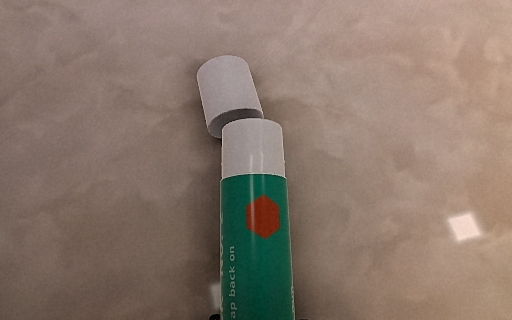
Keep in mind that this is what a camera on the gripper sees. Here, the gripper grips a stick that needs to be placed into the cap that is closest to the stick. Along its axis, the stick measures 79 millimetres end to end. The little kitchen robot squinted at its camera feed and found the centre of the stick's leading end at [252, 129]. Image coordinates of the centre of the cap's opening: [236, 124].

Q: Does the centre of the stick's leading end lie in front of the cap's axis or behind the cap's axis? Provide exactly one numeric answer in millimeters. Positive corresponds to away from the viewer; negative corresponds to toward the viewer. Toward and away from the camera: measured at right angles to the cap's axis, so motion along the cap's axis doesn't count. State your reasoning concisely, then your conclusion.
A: Leading end at [252, 129], cap at [236, 124]
Gap along the axis ≈ 9.6 mm
Pushed straight in, it lands at [244, 103]
Its miss has a component of 18.0 px toward the viewer
Scale that way ≈ 1.6 px/mm
Offset = 18.0 / 1.6 = 11.2 mm
Answer: -11.2
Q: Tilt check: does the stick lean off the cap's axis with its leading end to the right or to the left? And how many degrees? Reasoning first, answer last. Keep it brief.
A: Leading end at [252, 129]
30 mm back along its center line: [255, 231]
If it were straight, that would be at [278, 226]
The difference has a component of 24.5 px to the left
At about 3.71 px/mm, that's 24.5 / 3.71 = 6.6 mm
Its rear end leans asin(6.6 / 30) = 13° that way, so its leading end points to the right
Answer: Right, 13°
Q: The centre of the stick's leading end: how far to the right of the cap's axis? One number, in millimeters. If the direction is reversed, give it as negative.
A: 4.4
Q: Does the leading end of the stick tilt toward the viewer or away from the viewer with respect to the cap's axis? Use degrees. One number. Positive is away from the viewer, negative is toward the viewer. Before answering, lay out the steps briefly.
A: If it were straight, the stick would be seen about 62° from end-on
It's seen about 69° from end-on
Its rear end leans 69 - 62 = 7° away from the viewer, so its leading end points toward the viewer
Answer: -7
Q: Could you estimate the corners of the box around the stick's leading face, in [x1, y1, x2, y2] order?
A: [221, 117, 281, 139]
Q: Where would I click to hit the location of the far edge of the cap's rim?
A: [239, 136]
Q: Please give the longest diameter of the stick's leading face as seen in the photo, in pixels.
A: 60 px
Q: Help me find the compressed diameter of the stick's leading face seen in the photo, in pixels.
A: 22 px
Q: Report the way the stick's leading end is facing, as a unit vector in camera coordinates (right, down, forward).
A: [-0.03, -0.96, 0.29]
